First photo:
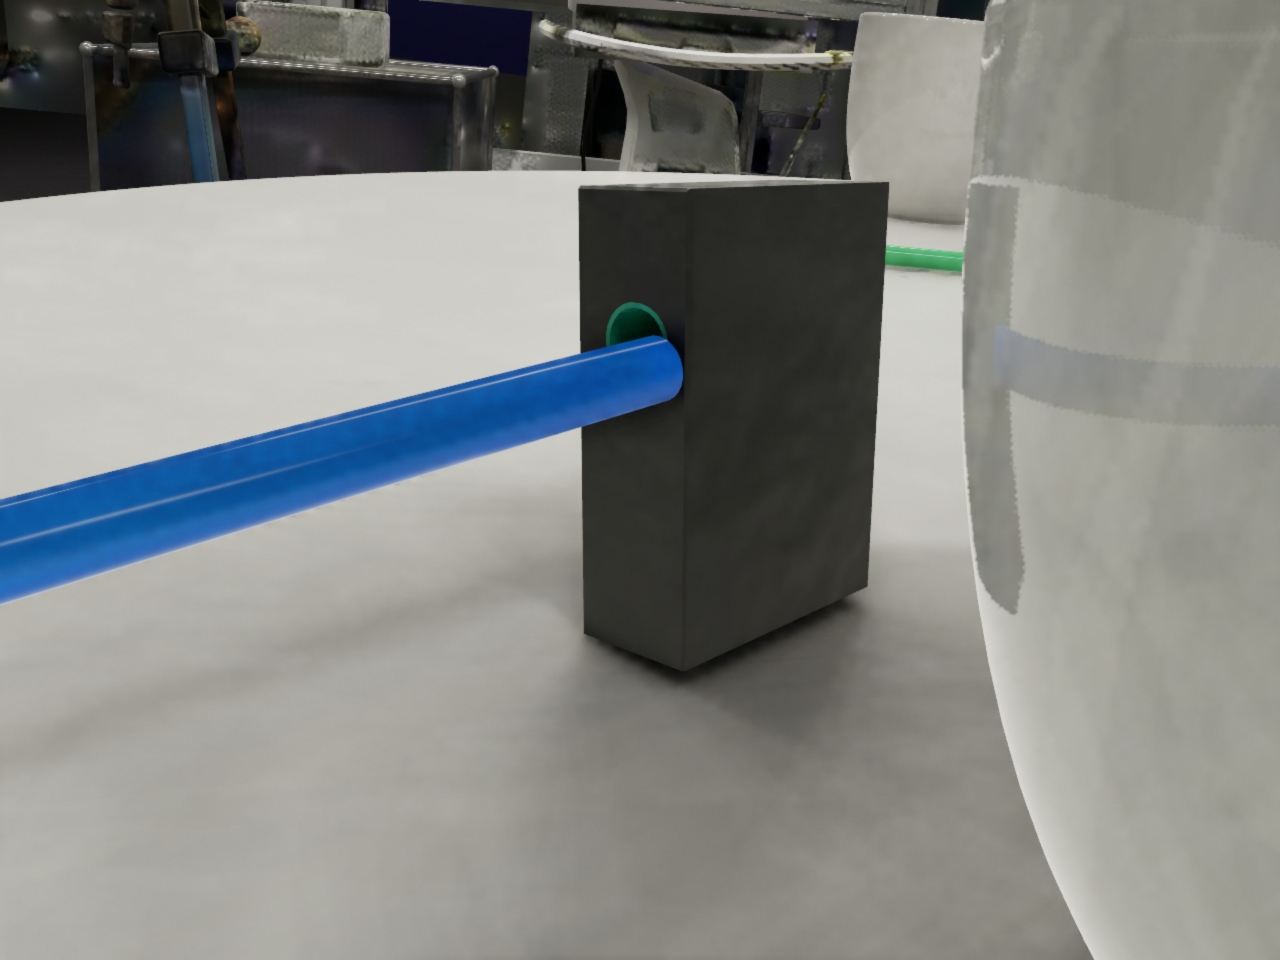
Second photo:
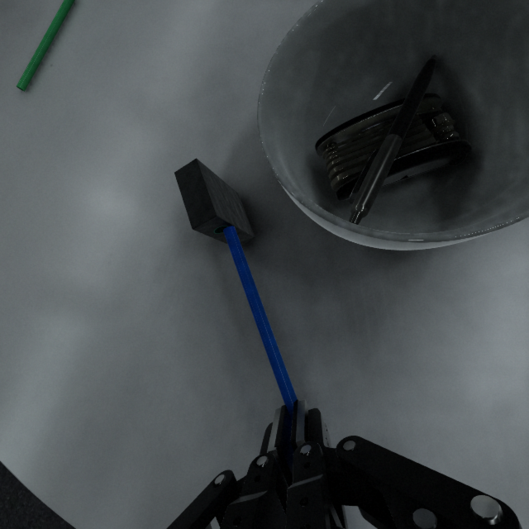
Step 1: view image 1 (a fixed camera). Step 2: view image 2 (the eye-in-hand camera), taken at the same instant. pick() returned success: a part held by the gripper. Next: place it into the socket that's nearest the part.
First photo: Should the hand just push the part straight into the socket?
Not yet. Tilt the part's rear end 4 degrees toward the top of the picture and 2 degrees to the near side, pivoting on its leading end. Shift the part 3.4 mm toward the top of the picture and 3.7 mm to the far side. Then slide it straight in.
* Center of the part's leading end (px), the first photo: (658, 368)
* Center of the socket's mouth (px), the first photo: (636, 343)
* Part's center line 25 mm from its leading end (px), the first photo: (495, 414)
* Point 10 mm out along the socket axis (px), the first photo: (577, 353)
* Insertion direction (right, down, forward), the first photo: [0.68, -0.19, 0.70]
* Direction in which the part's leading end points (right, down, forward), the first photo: [0.70, -0.26, 0.67]
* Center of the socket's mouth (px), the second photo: (221, 229)
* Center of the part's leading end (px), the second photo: (228, 228)
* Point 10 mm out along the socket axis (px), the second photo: (225, 243)
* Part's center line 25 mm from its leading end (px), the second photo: (241, 263)
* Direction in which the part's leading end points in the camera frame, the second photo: [-0.35, -0.92, 0.19]
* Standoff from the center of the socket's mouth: 0.8 mm
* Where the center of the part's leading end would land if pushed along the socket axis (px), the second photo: (228, 227)
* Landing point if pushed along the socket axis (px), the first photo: (662, 367)
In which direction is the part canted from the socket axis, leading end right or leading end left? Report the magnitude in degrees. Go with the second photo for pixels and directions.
0 degrees
